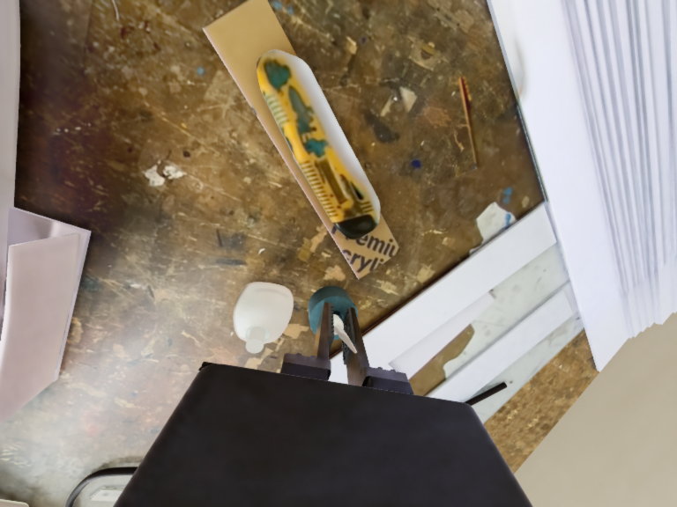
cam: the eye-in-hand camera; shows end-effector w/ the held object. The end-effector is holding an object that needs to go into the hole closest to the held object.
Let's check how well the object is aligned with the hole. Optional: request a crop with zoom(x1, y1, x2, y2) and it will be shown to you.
zoom(280, 280, 380, 380)
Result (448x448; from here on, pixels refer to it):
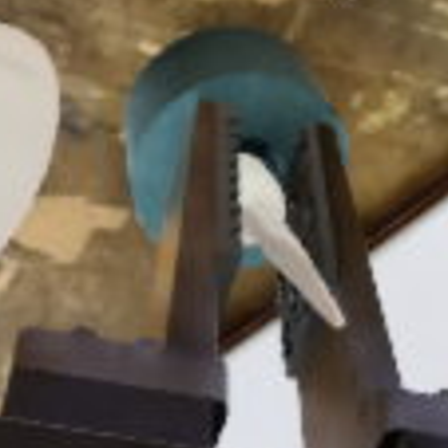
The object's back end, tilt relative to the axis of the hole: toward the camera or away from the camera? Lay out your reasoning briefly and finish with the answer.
Leading end at (236,190)
50 mm back along its center line: (289,259)
If it were straight, that would be at (291,373)
The difference has a component of 93.6 px toward the camera
At about 5.63 px/mm, that's 93.6 / 5.63 = 16.6 mm
Its back end leans asin(16.6 / 50) = 19° that way, so its leading end points away from the camera
Answer: Toward
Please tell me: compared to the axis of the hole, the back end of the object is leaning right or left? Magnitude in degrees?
Right, 5 deg
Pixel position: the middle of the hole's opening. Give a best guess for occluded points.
(243,174)
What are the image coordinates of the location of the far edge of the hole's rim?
(253,209)
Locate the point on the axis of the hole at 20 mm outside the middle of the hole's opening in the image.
(261,233)
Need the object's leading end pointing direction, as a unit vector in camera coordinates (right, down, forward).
[-0.18, 0.09, 0.98]
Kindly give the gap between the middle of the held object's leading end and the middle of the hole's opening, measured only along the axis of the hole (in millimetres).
5.4 mm
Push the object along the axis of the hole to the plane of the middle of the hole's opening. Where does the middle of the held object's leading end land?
(231,175)
